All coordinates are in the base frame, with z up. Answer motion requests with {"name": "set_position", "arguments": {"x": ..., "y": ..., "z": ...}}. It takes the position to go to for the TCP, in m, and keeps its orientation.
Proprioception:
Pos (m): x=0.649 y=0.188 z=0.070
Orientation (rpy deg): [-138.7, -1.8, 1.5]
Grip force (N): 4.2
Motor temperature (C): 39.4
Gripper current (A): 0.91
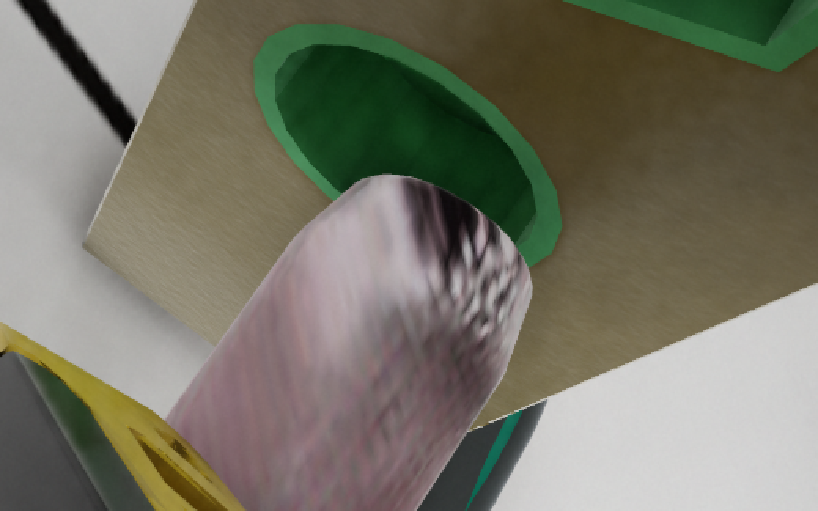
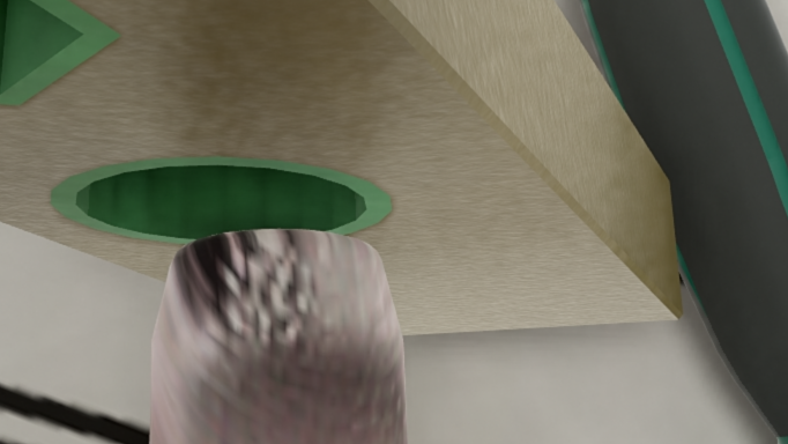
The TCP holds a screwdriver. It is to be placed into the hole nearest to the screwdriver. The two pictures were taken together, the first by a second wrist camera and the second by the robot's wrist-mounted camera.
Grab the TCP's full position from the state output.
x=0.649 y=0.188 z=0.070
